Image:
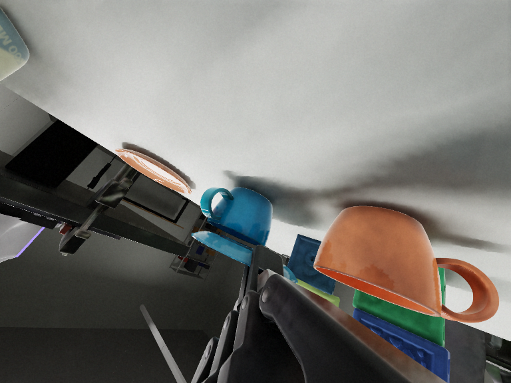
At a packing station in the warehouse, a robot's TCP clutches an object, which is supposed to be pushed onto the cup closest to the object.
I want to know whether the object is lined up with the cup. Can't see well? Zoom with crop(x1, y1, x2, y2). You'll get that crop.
crop(170, 200, 320, 350)
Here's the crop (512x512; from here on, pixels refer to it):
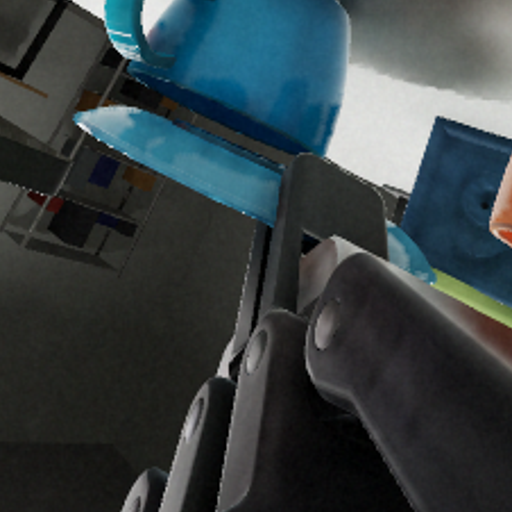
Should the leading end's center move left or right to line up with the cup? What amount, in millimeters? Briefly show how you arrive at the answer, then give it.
Leading end at (266, 158), cup at (224, 117)
Gap along the axis ≈ 5.2 mm
Pushed straight on, it lands at (274, 139)
Its miss has a component of 54.7 px right
Scale that way ≈ 3.7 px/mm
Offset = 54.7 / 3.7 = 14.8 mm
So: Left, 14.8 mm
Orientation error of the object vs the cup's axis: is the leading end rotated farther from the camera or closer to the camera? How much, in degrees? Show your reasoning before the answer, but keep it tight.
If it were straight, the object would be seen about 87° from end-on
It's seen about 91° from end-on
Its tail end leans 91 - 87 = 4° farther from the camera, so its leading end points closer to the camera
So: Closer, 4°
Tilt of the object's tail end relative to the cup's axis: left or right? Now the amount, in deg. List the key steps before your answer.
Leading end at (266, 158)
10 mm back along its center line: (250, 195)
If it were straight, that would be at (250, 195)
The difference has a component of 0.5 px right
At about 3.87 px/mm, that's 0.5 / 3.87 = 0.1 mm
Its tail end leans asin(0.1 / 10) = 1° that way, so its leading end points left
So: Right, 1°
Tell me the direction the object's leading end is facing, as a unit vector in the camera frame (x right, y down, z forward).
[0.39, -0.88, 0.28]
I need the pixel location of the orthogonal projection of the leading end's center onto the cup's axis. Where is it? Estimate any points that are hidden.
(215, 135)
